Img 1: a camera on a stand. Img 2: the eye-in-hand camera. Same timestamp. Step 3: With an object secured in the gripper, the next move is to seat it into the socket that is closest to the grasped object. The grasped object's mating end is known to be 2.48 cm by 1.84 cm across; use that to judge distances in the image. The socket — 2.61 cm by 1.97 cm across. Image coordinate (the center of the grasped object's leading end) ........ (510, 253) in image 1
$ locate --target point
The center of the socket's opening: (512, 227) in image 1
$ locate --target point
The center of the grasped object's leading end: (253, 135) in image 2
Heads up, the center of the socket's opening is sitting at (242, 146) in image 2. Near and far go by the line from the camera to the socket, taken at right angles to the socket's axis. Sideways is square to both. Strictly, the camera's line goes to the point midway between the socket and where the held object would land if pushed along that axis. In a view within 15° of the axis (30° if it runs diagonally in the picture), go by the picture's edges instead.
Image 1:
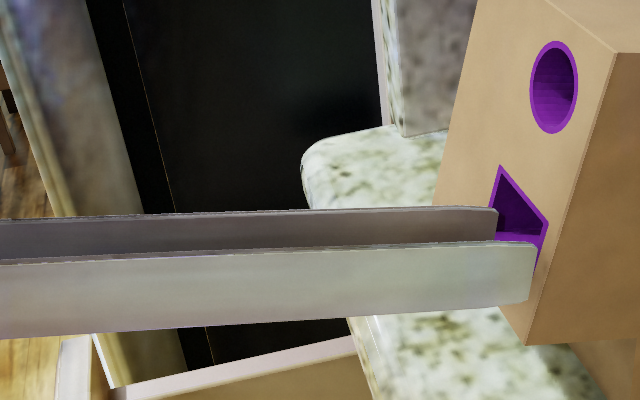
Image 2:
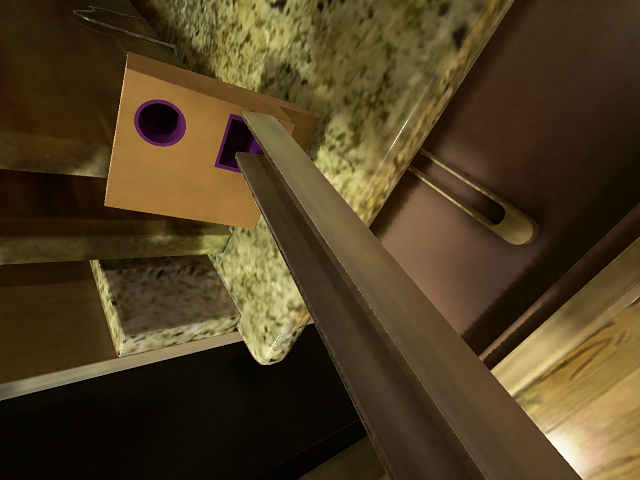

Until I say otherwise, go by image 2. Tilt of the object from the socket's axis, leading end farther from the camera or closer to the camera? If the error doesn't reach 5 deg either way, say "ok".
ok

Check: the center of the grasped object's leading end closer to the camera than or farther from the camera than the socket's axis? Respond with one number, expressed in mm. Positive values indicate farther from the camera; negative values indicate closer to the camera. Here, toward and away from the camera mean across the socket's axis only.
-4

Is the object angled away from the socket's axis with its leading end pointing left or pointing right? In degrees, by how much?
0 deg

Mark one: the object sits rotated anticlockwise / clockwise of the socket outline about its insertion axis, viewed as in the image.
anticlockwise

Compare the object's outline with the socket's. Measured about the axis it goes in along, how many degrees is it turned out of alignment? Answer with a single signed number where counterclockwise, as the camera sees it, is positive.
+8 degrees
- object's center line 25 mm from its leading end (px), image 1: (423, 257)
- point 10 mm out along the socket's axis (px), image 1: (479, 228)
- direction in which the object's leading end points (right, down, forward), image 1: [0.96, -0.03, 0.28]
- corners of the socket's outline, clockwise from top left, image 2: (232, 118), (267, 129), (252, 172), (218, 163)
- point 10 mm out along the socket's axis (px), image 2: (246, 154)
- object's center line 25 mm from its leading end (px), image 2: (265, 154)
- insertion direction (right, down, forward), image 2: [-0.37, -0.58, 0.73]
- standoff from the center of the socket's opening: 4 mm
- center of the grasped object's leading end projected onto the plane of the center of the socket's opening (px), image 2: (251, 132)
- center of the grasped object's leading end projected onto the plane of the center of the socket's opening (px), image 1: (524, 252)

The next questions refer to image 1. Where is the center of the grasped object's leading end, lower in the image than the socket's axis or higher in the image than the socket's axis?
lower
